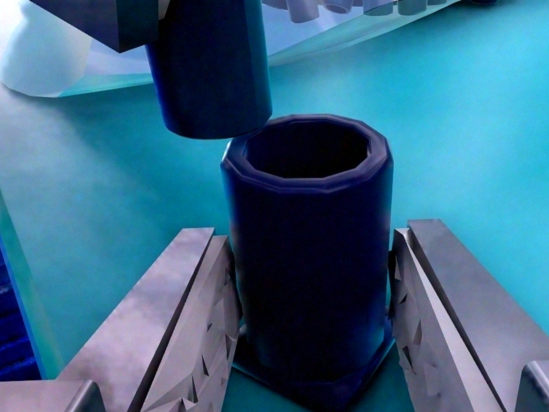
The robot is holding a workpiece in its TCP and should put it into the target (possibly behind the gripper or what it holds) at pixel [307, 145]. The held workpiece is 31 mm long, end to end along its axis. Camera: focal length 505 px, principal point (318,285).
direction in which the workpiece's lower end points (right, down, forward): [0.04, 0.76, 0.65]
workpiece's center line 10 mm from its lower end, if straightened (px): (204,25)
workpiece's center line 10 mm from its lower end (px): (203,24)
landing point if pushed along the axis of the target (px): (220,127)
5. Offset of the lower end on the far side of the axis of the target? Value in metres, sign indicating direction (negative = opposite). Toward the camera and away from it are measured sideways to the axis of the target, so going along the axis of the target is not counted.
0.0065
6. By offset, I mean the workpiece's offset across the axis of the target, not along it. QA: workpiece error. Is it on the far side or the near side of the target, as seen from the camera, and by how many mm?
Far side, 6.5 mm
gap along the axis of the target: 0.0011 m
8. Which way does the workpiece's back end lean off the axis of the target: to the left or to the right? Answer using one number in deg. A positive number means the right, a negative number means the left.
-0.7
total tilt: 1.3 deg
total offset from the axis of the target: 0.0115 m
